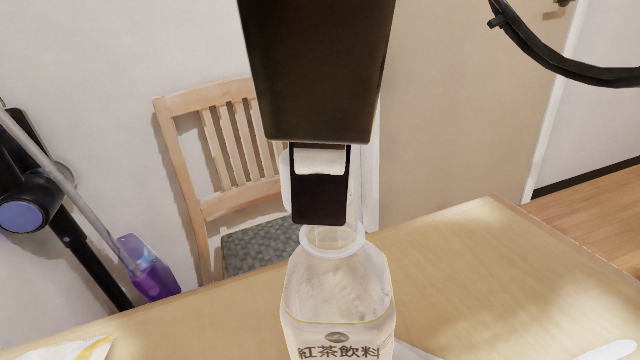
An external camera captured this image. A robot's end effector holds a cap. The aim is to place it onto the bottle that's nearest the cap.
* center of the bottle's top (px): [328, 198]
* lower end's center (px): [318, 196]
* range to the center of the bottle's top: 14.7 cm
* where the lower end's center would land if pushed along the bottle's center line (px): [318, 200]
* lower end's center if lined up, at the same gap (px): [328, 194]
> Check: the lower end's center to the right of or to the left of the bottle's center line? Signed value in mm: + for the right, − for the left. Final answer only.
-5
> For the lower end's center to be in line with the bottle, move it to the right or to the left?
right
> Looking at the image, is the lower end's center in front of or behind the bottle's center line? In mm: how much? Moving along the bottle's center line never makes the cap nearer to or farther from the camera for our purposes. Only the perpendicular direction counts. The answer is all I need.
1 mm in front
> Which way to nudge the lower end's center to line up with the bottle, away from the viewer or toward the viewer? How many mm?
1 mm away
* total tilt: 1°
